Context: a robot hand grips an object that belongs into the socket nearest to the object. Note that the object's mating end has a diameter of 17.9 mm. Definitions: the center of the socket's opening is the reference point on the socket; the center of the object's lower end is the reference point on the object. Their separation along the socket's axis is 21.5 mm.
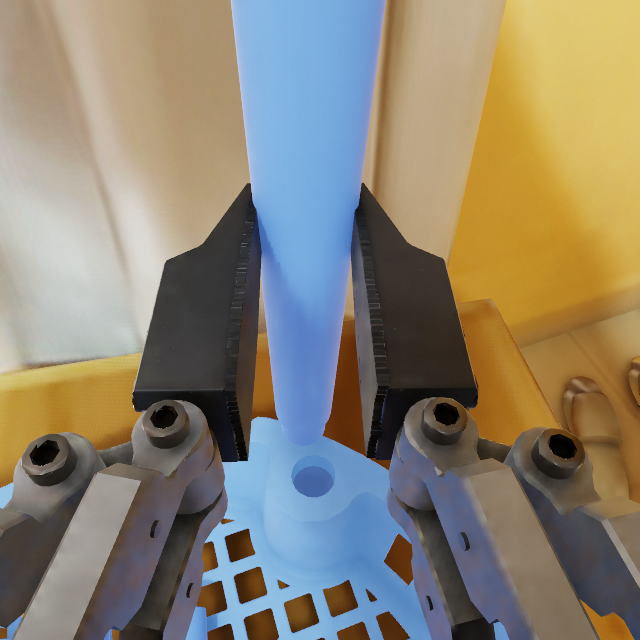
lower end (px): (303, 425)
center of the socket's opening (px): (313, 475)
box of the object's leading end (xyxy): [281, 404, 325, 446]
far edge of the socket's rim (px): (312, 454)
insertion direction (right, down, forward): [-0.01, 0.62, 0.79]
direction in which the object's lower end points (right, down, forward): [-0.03, 0.51, 0.86]
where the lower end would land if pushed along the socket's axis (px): (304, 447)

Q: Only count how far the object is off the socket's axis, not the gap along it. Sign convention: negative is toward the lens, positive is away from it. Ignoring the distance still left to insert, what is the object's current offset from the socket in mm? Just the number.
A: 12.9

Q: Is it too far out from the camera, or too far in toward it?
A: Too far out from the camera, 12.9 mm.

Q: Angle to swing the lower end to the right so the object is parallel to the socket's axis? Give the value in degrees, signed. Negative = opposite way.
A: +1

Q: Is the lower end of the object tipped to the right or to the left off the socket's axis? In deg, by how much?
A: 1° left

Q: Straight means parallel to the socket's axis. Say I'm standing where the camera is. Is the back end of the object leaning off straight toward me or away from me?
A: Toward

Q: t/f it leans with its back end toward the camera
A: true
